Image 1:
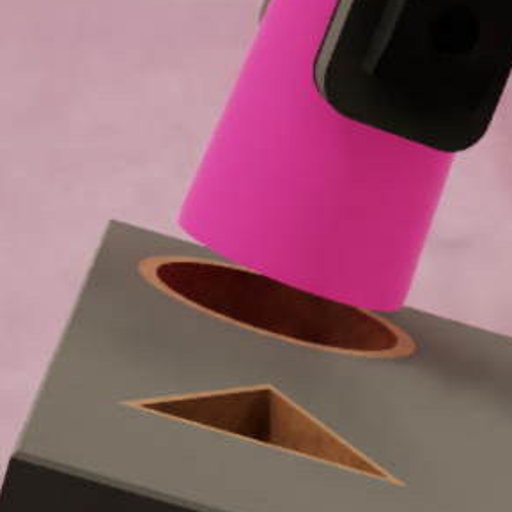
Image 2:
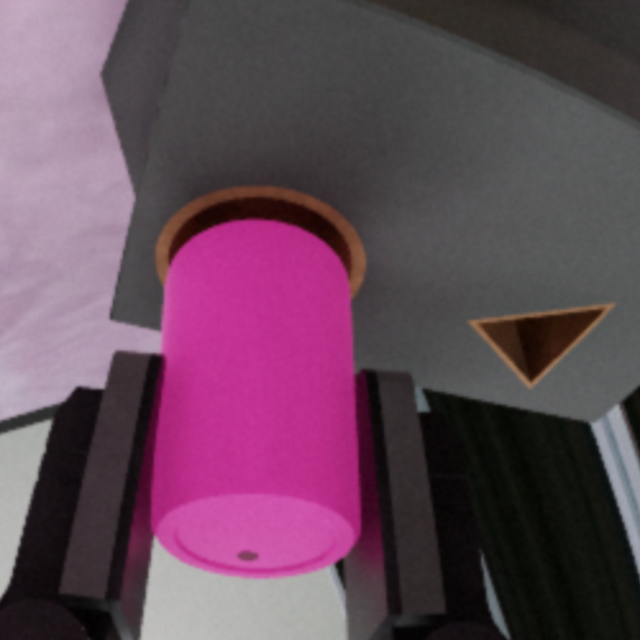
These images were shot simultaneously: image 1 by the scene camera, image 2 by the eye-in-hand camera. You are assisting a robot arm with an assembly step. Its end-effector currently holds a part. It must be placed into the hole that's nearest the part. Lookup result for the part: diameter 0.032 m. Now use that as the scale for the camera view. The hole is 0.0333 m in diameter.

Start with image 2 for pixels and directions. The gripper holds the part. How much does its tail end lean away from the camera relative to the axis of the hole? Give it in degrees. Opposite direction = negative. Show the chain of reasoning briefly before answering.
If it were straight, the part would be seen about 47° from end-on
It's seen about 43° from end-on
Its tail end leans 47 - 43 = 4° closer to the camera, so its leading end points farther from the camera
Final answer: -4
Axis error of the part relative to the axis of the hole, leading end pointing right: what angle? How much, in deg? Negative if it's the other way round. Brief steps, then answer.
Leading end at x=257, y=292
30 mm back along its center line: x=251, y=434
If it were straight, that would be at x=250, y=443
The difference has a component of 1.1 px right
At about 6.91 px/mm, that's 1.1 / 6.91 = 0.2 mm
Its tail end leans asin(0.2 / 30) = 0° that way
Final answer: 0
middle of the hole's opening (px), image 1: x=277, y=305
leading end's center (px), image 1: x=290, y=262
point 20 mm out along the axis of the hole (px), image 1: x=321, y=160
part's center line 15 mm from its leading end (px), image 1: x=331, y=155
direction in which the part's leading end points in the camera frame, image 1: [-0.37, 0.91, 0.20]
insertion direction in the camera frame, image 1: [-0.29, 0.93, 0.22]
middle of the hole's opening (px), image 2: x=259, y=267
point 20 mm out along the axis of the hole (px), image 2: x=255, y=356
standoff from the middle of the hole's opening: 6.0 mm
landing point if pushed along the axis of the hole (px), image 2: x=258, y=267
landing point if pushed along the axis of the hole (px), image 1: x=277, y=305
